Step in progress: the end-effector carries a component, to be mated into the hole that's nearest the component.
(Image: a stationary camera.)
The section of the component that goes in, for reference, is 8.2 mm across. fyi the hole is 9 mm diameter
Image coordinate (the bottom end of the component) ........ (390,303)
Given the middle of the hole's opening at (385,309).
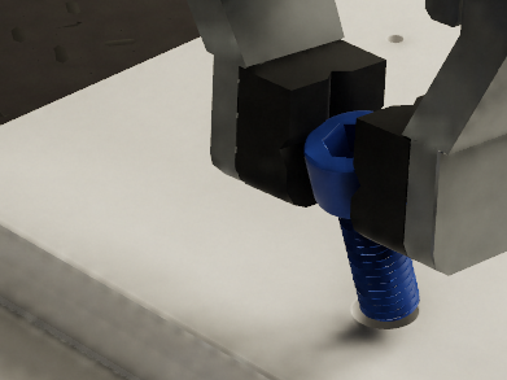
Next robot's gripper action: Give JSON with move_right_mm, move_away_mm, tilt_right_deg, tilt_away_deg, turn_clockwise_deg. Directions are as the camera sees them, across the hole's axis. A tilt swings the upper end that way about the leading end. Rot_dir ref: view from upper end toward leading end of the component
{"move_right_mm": -0.7, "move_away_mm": 3.9, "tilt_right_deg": 11, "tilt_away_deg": 9, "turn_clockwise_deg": 0}
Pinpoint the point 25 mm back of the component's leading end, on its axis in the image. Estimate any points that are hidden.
(356,160)
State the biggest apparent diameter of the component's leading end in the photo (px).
61 px
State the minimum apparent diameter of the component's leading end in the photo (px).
40 px
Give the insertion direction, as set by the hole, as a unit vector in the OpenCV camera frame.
[-0.05, 0.86, 0.51]
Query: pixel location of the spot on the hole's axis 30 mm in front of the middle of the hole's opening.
(391,118)
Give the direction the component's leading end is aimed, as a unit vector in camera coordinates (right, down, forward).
[0.14, 0.76, 0.63]
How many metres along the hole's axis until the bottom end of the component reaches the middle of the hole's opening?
0.0037 m
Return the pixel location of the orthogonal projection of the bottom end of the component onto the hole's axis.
(385,287)
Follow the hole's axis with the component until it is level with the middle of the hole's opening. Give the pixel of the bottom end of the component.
(389,325)
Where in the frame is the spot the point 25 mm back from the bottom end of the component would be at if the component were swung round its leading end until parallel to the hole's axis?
(395,142)
